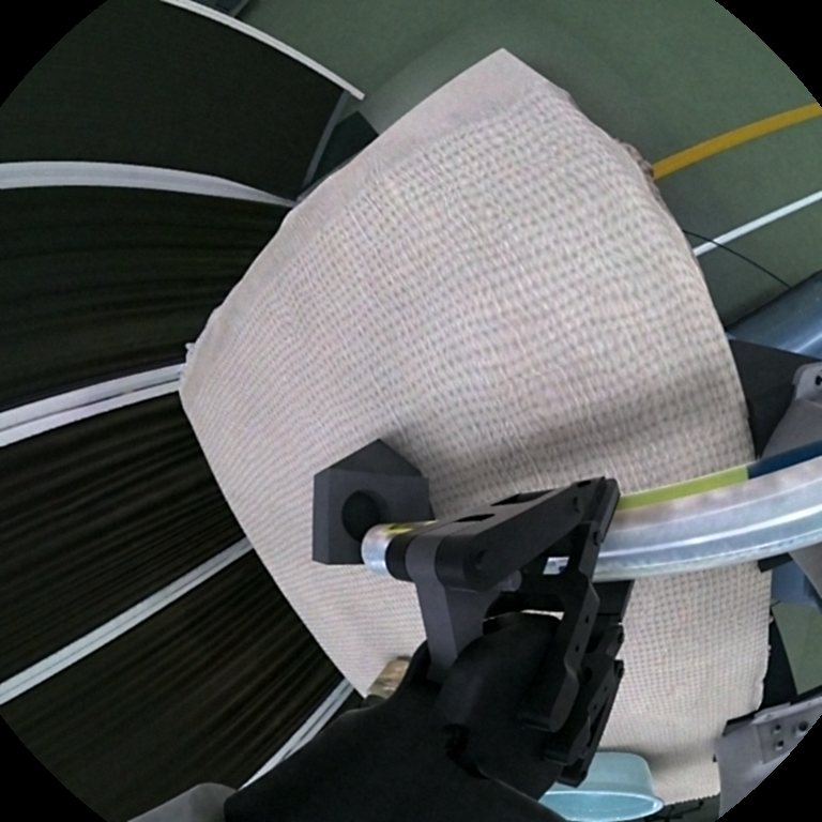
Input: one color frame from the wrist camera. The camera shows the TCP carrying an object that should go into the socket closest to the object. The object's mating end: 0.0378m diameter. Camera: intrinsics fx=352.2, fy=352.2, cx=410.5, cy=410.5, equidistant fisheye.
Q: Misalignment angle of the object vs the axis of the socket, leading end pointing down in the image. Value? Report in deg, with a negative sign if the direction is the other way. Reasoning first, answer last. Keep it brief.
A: Leading end at x=381, y=549
50 mm back along its center line: x=430, y=550
If it were straight, that would be at x=419, y=552
The difference has a component of 0.6 px up in the image
At about 1.56 px/mm, that's 0.6 / 1.56 = 0.4 mm
Its tail end leans asin(0.4 / 50) = 0° that way
Answer: 0
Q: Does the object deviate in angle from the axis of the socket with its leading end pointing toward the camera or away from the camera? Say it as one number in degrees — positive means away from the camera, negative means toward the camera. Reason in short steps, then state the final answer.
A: If it were straight, the object would be seen about 27° from end-on
It's seen about 38° from end-on
Its tail end leans 38 - 27 = 11° away from the camera, so its leading end points toward the camera
Answer: -11
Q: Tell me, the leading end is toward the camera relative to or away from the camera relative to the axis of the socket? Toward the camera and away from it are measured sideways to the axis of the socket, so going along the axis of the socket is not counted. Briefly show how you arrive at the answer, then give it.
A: Leading end at x=381, y=549, socket at x=366, y=516
Gap along the axis ≈ 4.7 mm
Pushed straight in, it lands at x=378, y=549
Its miss has a component of 11.4 px away from the camera
Scale that way ≈ 1.21 px/mm
Offset = 11.4 / 1.21 = 9.4 mm
Answer: Away
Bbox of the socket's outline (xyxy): [341, 489, 391, 543]
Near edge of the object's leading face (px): x=360, y=550
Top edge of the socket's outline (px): x=366, y=489
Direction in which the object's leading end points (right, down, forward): [-0.67, 0.27, 0.69]
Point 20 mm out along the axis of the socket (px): x=379, y=514
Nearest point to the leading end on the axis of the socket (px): x=369, y=515
